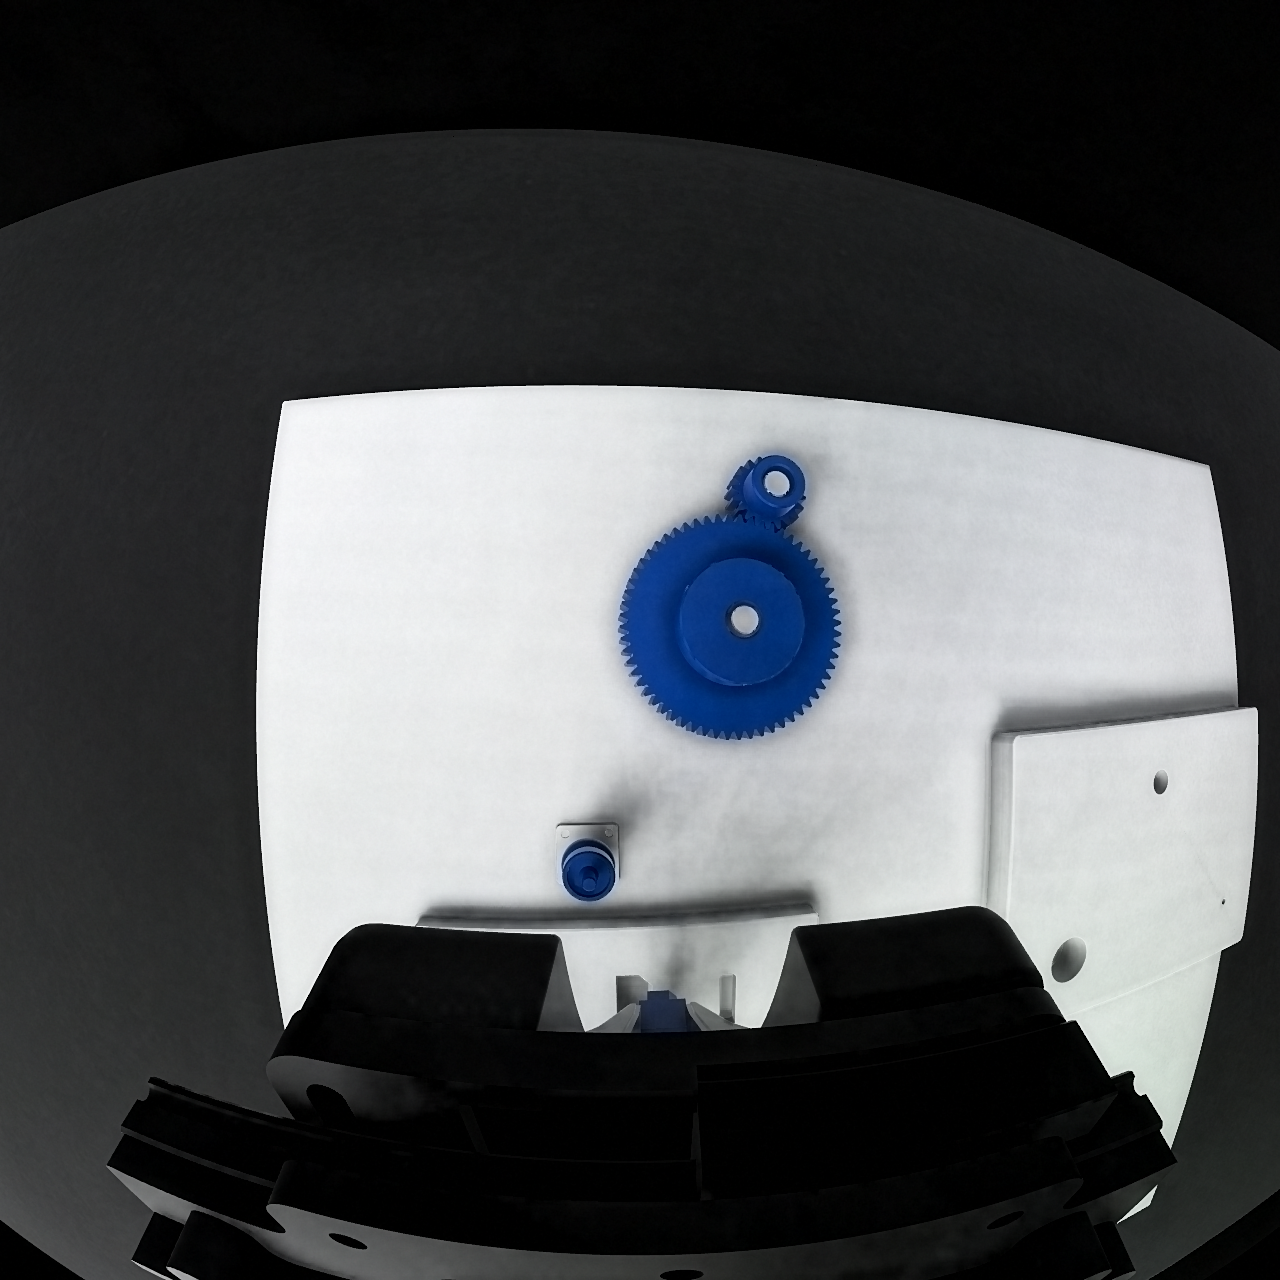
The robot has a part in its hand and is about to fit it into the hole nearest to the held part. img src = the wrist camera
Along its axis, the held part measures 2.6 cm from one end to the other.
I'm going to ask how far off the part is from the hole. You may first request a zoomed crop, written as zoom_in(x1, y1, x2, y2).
zoom_in(590, 910, 730, 1050)
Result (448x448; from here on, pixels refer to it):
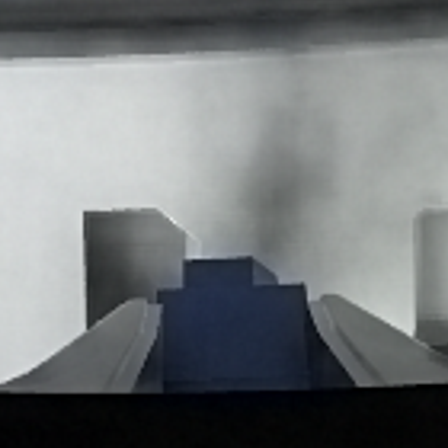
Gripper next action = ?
Tilt the part's rear end 6 degrees to the right, pivoting on its leading end. Move the part 7 mm to the left and 2 mm toward the viewer. Then push it straight in.
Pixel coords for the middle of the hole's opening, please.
(142, 300)
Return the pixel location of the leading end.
(233, 340)
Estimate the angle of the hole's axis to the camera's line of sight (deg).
26
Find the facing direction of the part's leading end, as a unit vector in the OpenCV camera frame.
[0.01, 0.08, 1.00]
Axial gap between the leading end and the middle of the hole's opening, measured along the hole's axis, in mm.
8 mm
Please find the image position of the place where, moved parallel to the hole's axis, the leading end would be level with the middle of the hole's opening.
(222, 300)
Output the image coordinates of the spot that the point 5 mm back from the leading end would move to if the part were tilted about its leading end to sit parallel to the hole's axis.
(240, 365)
